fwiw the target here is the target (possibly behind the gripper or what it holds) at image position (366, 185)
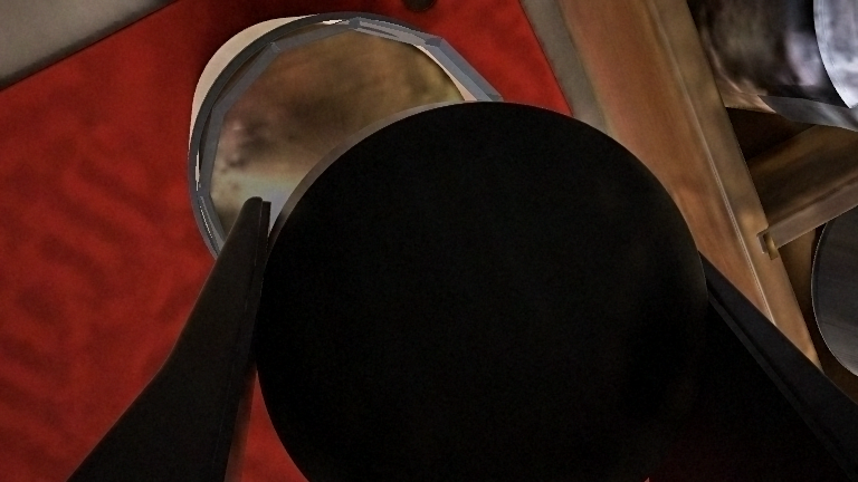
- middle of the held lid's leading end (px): [468, 312]
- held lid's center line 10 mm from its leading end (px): [487, 330]
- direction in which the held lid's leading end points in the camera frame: [-0.17, -0.13, 0.98]
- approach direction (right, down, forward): [-0.22, -0.18, 0.96]
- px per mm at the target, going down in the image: 7.3
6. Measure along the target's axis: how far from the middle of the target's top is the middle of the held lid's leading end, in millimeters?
Unclear from nearly end-on: probably 13 to 27 mm. A look from the side would help.
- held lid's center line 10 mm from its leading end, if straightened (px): [492, 335]
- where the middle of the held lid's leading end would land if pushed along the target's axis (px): [428, 273]
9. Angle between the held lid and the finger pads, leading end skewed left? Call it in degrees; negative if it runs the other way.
+2
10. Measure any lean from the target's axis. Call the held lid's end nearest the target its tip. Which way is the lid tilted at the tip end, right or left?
Right
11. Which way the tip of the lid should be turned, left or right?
It should be turned to the left.
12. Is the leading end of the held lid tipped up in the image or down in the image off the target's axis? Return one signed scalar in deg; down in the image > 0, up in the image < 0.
+3
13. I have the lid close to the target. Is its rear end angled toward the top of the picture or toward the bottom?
Top
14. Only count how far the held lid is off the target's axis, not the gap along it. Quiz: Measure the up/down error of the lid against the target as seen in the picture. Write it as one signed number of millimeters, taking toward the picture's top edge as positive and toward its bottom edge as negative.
-12.7 mm
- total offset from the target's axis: 15.4 mm
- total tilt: 4°
